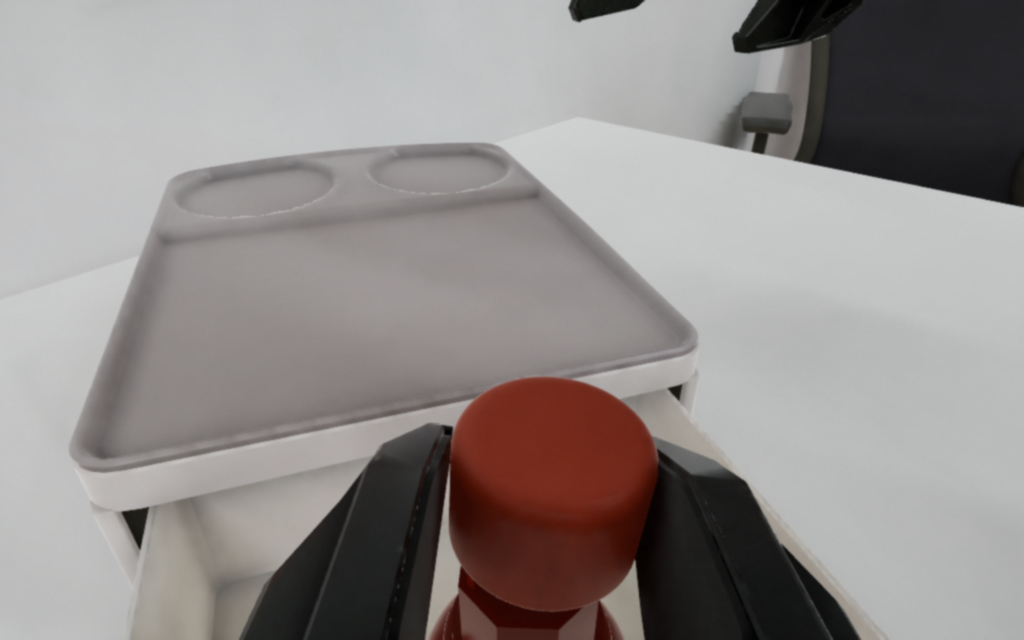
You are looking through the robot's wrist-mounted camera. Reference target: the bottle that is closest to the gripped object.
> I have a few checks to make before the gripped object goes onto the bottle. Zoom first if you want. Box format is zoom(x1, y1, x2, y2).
zoom(370, 320, 690, 640)
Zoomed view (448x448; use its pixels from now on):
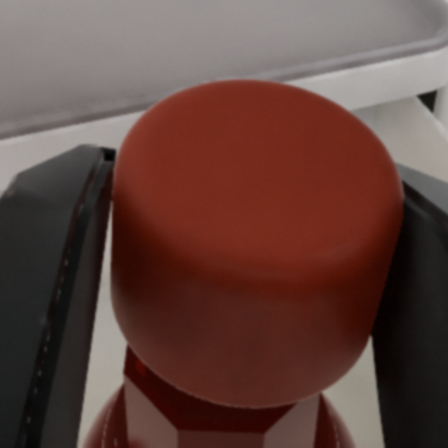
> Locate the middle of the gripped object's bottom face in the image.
(241, 287)
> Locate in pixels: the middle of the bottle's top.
(223, 339)
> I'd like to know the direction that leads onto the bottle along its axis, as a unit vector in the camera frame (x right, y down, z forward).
[0.00, 0.85, 0.53]
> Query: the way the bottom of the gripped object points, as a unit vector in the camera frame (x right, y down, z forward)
[-0.07, 0.84, 0.54]
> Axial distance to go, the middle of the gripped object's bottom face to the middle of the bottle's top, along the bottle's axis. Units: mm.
10 mm
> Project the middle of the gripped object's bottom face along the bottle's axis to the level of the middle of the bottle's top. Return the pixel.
(239, 341)
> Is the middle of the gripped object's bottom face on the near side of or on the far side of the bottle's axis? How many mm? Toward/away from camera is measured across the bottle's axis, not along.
0 mm
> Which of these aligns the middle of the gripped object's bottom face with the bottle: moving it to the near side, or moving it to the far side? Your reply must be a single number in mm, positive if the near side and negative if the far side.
0
